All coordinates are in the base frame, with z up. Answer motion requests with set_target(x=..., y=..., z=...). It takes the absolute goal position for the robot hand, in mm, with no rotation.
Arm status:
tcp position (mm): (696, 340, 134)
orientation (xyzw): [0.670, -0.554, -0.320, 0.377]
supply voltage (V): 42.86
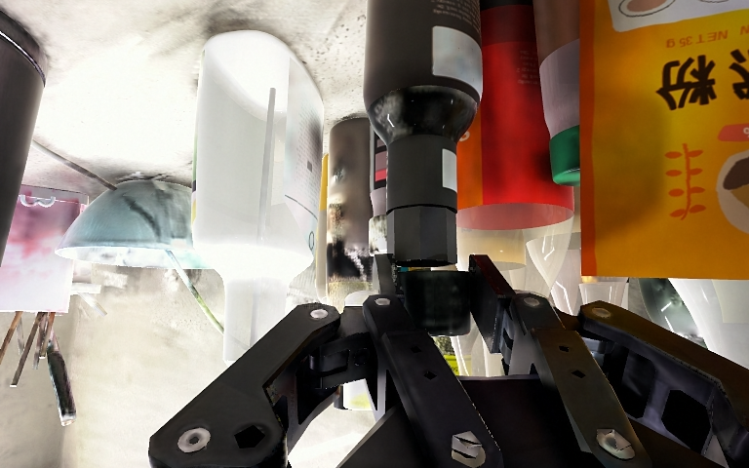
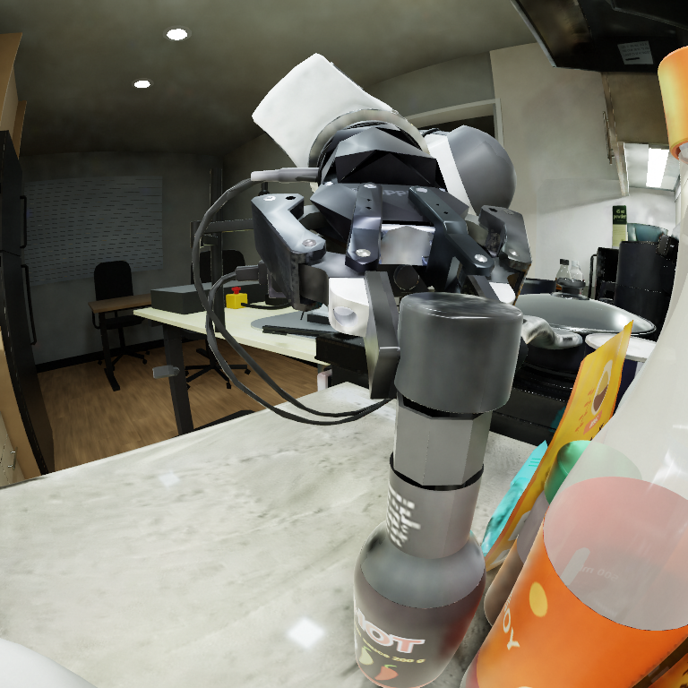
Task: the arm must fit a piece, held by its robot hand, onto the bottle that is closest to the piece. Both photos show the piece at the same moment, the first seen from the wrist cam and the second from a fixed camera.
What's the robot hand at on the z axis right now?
134 mm
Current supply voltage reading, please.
42.86 V
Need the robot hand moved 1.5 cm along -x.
set_target(x=681, y=340, z=134)
